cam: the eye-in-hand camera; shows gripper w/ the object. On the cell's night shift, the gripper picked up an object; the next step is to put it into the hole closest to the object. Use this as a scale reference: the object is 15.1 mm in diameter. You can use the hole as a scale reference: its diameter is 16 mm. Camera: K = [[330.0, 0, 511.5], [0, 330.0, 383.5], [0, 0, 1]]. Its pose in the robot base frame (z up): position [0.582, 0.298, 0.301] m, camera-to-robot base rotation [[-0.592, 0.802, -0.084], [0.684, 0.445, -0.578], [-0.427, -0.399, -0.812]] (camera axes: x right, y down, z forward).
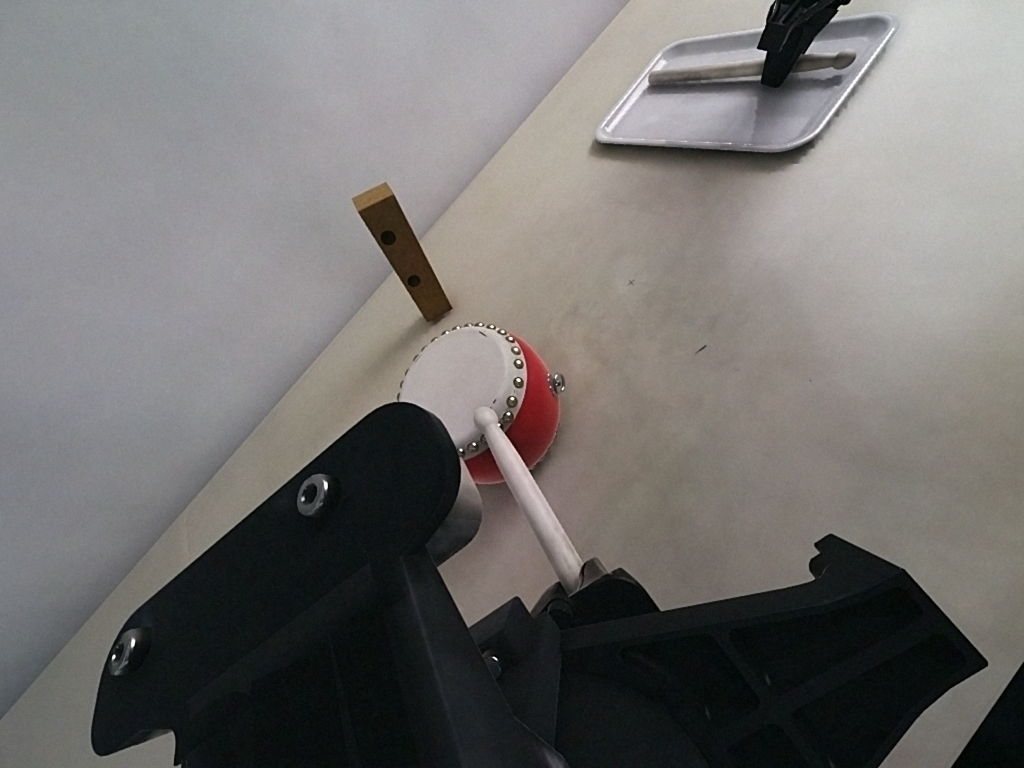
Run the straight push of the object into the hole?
No. Swing the object's tail end 5 degrees to the near side, pivoting on its leading end. Then push it straight in.
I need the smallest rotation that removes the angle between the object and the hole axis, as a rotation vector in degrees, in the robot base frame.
[5, -2, 0]
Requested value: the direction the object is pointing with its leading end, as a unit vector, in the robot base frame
[-0.34, -0.94, 0.09]
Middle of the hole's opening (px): (388, 237)
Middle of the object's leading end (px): (479, 409)
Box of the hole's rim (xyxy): [380, 230, 395, 245]
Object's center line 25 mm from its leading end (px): (496, 440)
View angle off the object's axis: 61 degrees
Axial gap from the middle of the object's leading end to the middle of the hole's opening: 256 mm
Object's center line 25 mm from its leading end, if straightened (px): (495, 439)
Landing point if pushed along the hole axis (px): (388, 237)
